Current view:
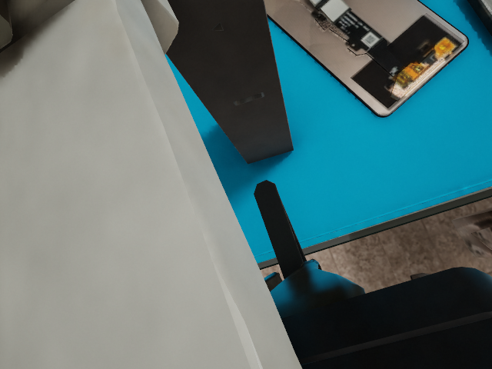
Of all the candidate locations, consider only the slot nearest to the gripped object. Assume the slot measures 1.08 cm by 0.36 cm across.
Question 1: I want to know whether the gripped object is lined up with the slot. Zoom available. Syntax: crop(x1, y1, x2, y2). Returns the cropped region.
crop(160, 30, 430, 300)
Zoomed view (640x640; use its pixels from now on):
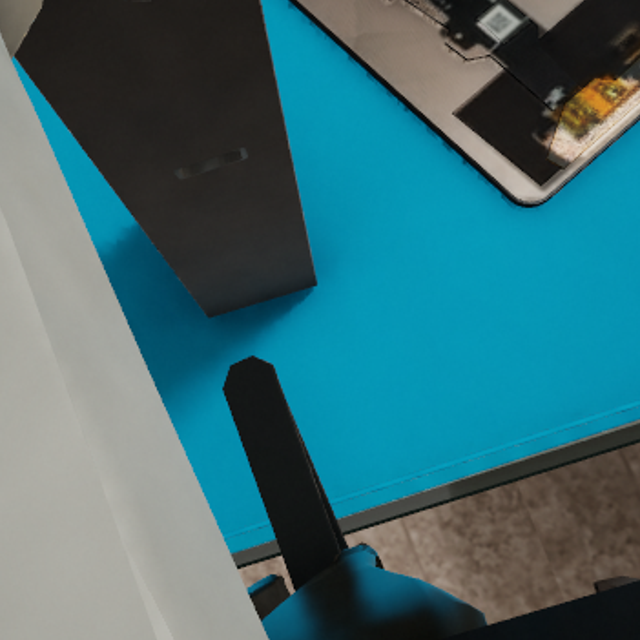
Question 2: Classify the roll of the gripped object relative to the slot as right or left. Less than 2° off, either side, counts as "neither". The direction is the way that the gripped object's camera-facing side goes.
Left
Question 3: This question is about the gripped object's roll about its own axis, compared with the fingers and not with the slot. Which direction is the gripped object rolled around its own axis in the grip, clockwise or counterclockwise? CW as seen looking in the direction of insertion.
Counterclockwise
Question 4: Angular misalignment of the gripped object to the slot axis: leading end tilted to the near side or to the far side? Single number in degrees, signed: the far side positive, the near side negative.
-6.0
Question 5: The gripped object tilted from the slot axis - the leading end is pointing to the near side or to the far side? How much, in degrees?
6.0° to the near side
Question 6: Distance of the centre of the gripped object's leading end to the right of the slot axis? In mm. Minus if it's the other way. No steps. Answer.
-3
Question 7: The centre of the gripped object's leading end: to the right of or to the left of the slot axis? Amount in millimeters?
3 mm left
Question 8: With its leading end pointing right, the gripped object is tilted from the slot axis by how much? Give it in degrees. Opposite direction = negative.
-5.7
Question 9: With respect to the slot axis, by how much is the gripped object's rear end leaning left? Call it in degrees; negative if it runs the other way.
-5.7
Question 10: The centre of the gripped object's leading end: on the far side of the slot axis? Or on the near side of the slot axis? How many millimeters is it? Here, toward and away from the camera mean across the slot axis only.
0 mm
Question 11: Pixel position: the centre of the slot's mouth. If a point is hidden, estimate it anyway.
[210, 164]
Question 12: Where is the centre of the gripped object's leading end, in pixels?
[243, 358]
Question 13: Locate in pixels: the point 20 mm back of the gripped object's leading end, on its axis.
[288, 476]
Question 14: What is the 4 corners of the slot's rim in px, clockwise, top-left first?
[178, 169], [239, 149], [242, 158], [183, 178]
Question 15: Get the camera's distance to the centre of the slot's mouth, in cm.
14.1 cm
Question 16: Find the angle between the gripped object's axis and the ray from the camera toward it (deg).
82.0
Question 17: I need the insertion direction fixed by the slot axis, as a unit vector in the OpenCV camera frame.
[-0.24, -0.94, 0.24]
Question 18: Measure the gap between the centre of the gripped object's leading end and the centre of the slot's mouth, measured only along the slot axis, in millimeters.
35
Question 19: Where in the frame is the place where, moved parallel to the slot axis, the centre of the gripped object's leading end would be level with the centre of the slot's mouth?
[192, 169]
